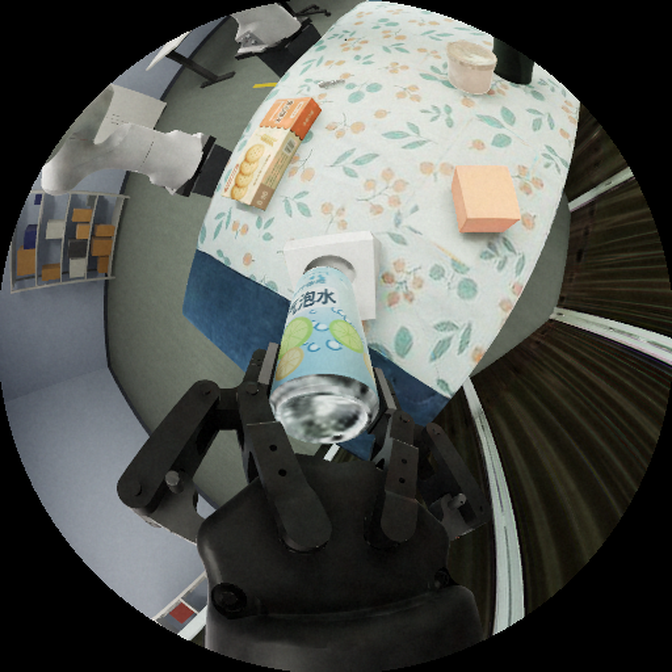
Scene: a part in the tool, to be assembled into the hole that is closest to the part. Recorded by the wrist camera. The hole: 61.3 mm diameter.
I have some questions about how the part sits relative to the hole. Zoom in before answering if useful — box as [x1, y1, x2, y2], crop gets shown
[130, 160, 500, 530]
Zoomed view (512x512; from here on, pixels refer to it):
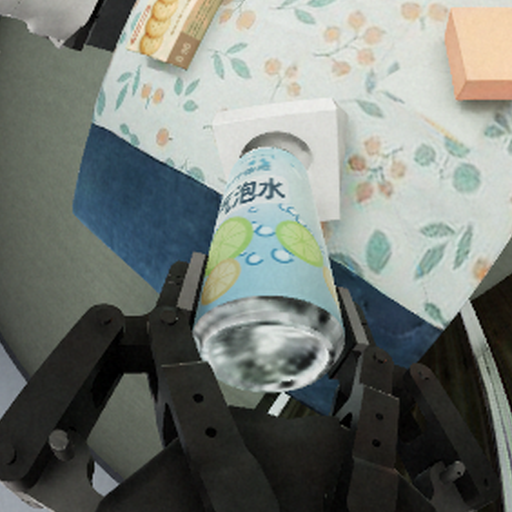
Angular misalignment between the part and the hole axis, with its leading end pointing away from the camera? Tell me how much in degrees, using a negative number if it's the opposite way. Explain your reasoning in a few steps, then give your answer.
Leading end at [268, 179]
50 mm back along its center line: [268, 216]
If it were straight, that would be at [266, 225]
The difference has a component of 9.0 px closer to the camera
At about 1.32 px/mm, that's 9.0 / 1.32 = 6.8 mm
Its tail end leans asin(6.8 / 50) = 8° that way, so its leading end points farther from the camera
Final answer: +8
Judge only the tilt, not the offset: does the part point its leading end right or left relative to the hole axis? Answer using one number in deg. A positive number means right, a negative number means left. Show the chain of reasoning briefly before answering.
Leading end at [268, 179]
50 mm back along its center line: [268, 216]
If it were straight, that would be at [266, 225]
The difference has a component of 1.3 px right
At about 1.72 px/mm, that's 1.3 / 1.72 = 0.8 mm
Its tail end leans asin(0.8 / 50) = 1° that way, so its leading end points left
Final answer: -1
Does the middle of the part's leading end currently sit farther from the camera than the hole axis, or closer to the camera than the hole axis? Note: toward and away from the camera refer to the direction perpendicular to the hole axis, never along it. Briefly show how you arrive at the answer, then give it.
Leading end at [268, 179], hole at [276, 165]
Gap along the axis ≈ 33.7 mm
Pushed straight in, it lands at [269, 156]
Its miss has a component of 8.7 px closer to the camera
Scale that way ≈ 1.08 px/mm
Offset = 8.7 / 1.08 = 8.1 mm
Final answer: closer
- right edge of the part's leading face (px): [304, 180]
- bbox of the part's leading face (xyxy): [232, 145, 304, 210]
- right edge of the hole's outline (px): [314, 167]
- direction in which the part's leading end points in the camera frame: [-0.04, -0.59, 0.81]
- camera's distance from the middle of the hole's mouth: 26.3 cm
